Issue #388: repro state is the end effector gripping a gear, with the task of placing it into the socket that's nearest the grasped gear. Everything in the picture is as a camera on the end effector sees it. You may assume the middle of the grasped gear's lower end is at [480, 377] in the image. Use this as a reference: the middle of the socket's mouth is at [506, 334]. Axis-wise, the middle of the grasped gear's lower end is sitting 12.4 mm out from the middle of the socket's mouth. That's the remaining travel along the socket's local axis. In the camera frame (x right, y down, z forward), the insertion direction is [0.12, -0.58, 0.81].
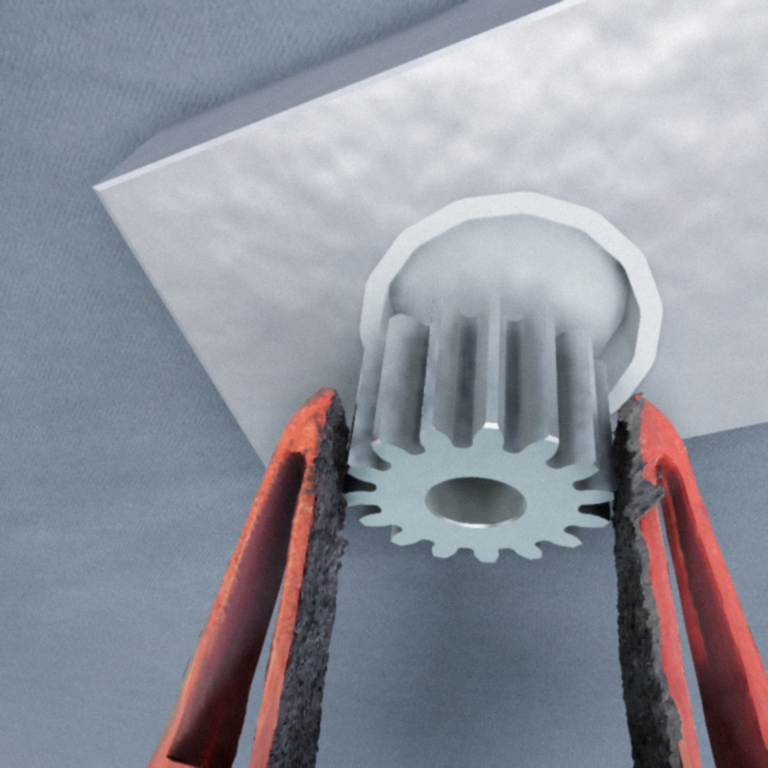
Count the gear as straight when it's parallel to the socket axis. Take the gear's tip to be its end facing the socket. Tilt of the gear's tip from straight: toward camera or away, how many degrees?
Toward, 16°
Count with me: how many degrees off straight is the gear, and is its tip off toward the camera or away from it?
16 degrees, toward the camera.
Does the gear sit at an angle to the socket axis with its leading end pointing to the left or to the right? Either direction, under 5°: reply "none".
none
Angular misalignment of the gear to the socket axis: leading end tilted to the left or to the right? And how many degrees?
right, 1°
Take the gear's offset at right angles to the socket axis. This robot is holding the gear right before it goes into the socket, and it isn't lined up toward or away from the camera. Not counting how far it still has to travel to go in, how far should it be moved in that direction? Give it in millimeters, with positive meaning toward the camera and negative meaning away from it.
+1.3 mm
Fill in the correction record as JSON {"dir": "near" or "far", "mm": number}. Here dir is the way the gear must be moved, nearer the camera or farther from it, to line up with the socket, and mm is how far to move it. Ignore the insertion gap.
{"dir": "near", "mm": 1.3}
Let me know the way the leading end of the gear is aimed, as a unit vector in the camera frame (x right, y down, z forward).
[0.11, -0.78, 0.61]
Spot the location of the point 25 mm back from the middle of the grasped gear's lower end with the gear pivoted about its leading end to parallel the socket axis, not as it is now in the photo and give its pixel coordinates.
[477, 473]
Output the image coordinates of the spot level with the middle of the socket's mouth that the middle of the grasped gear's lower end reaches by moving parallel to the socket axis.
[482, 340]
